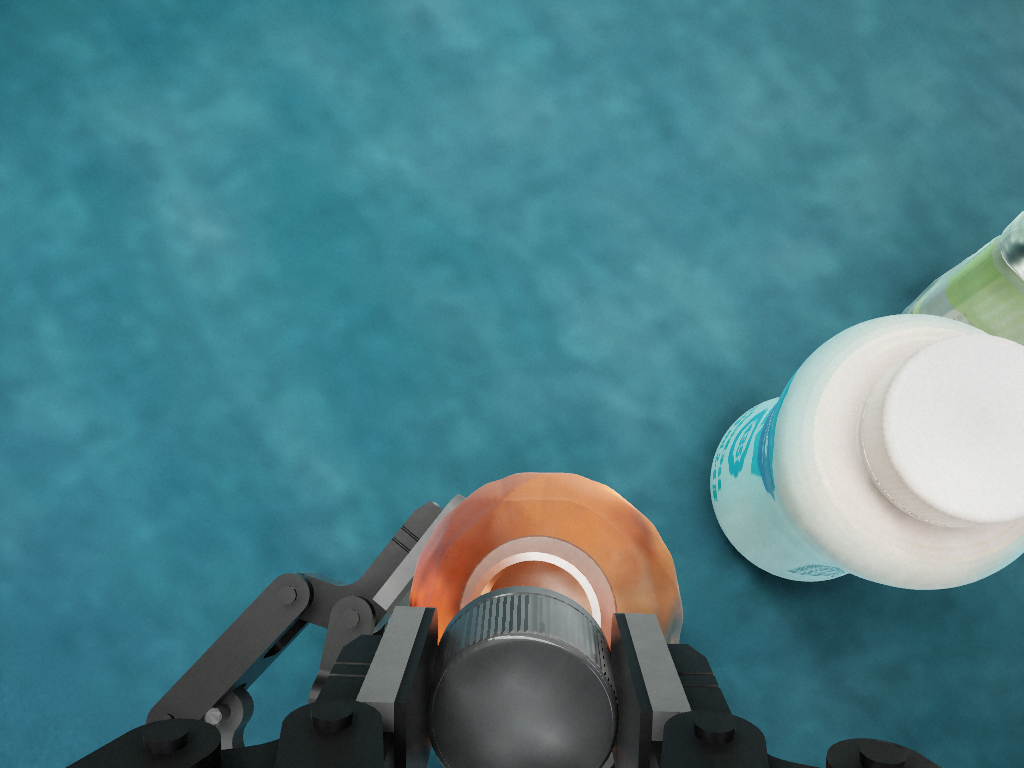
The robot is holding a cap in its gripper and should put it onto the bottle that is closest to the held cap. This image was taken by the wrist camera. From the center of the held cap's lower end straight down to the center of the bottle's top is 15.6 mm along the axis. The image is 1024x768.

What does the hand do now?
Tilt the cap's back end 2.4° left and 22.4° up in the image, pivoting on its leading end. Move the cap 1 mm right and 7 mm up in the image. Then push it straight on.
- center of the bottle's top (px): (533, 620)
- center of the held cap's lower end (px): (523, 667)
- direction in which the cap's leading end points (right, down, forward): [0.02, -0.21, 0.98]
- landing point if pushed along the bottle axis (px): (528, 658)
